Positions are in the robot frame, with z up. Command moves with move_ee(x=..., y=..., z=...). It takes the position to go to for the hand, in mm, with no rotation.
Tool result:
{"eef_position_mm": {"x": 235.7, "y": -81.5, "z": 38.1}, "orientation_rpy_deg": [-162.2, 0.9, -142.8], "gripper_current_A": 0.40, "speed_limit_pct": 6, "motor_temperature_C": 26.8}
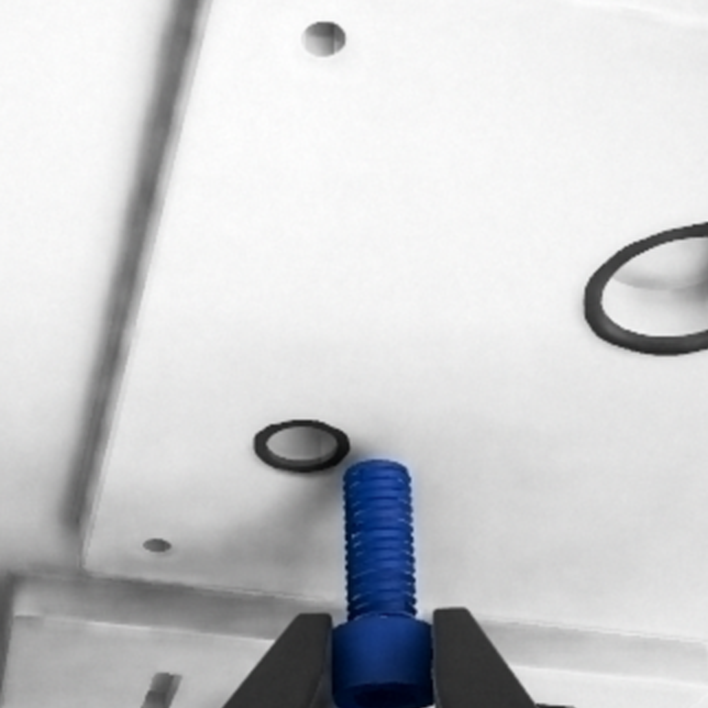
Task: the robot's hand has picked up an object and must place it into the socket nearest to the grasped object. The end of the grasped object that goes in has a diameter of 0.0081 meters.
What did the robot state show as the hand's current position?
{"x": 235.7, "y": -81.5, "z": 38.1}
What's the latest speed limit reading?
6%
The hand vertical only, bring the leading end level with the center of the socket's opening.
move_ee(x=235.7, y=-81.5, z=33.3)
